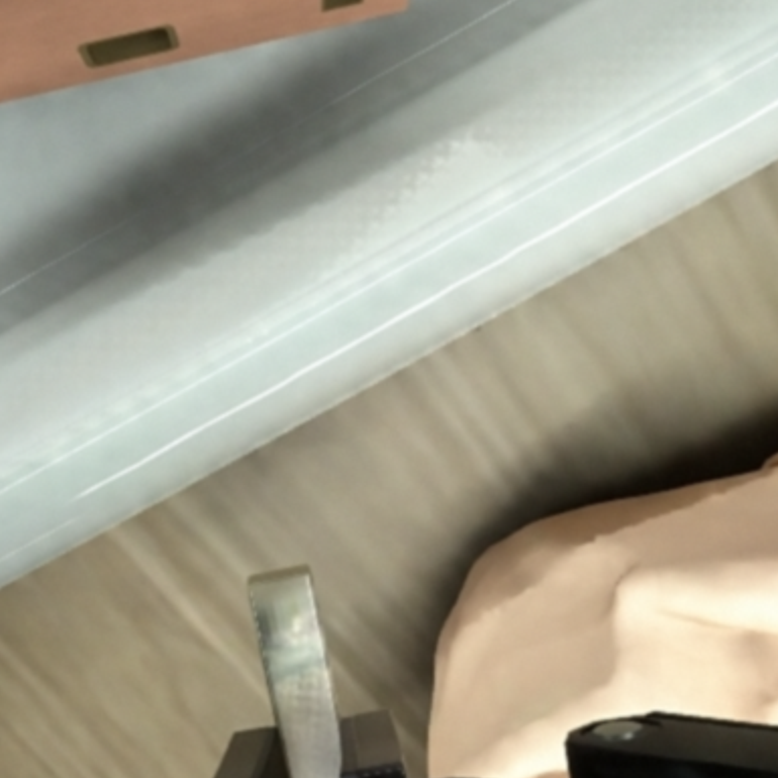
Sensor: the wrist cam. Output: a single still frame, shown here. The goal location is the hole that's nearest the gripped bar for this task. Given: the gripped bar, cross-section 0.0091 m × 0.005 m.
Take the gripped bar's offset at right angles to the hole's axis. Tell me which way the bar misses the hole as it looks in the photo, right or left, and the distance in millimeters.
Right, 3.6 millimeters

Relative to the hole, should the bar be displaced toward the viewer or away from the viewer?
Toward the viewer

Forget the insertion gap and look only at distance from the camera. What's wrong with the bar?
Too far from the camera.

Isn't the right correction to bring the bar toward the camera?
Yes

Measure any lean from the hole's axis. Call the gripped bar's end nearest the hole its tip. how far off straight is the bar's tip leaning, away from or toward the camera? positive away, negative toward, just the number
-10°

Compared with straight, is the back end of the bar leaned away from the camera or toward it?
Away from the camera
